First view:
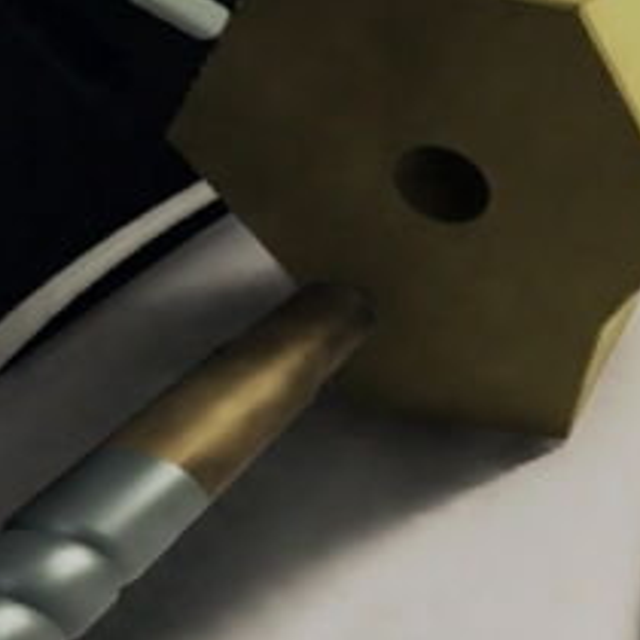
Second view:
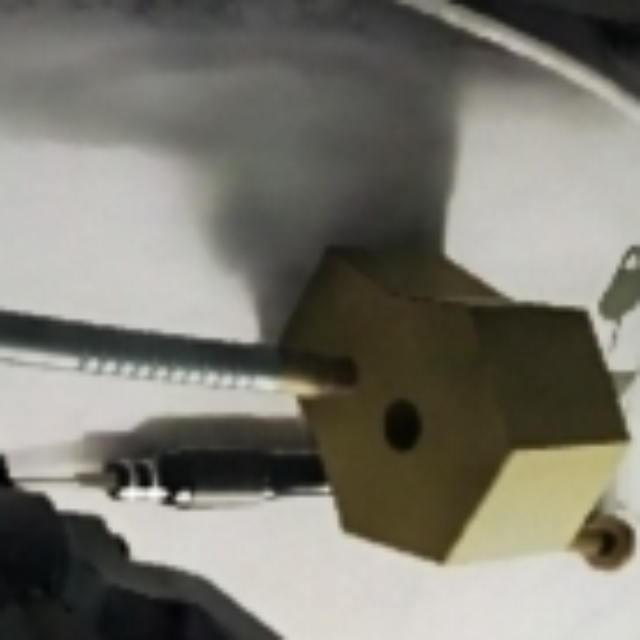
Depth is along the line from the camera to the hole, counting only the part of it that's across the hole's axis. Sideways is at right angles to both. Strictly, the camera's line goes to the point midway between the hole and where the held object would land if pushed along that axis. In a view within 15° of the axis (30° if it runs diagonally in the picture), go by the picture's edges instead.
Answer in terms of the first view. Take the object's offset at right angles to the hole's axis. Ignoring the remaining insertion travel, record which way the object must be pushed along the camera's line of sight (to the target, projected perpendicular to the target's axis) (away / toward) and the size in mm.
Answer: Toward, 9 mm
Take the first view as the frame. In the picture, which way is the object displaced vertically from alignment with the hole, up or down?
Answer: Down
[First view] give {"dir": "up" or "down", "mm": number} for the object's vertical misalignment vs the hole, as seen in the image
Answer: {"dir": "down", "mm": 2}
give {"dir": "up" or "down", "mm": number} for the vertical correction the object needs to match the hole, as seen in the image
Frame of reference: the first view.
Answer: {"dir": "up", "mm": 2}
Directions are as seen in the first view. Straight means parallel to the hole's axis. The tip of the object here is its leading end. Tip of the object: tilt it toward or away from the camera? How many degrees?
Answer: Away, 4°
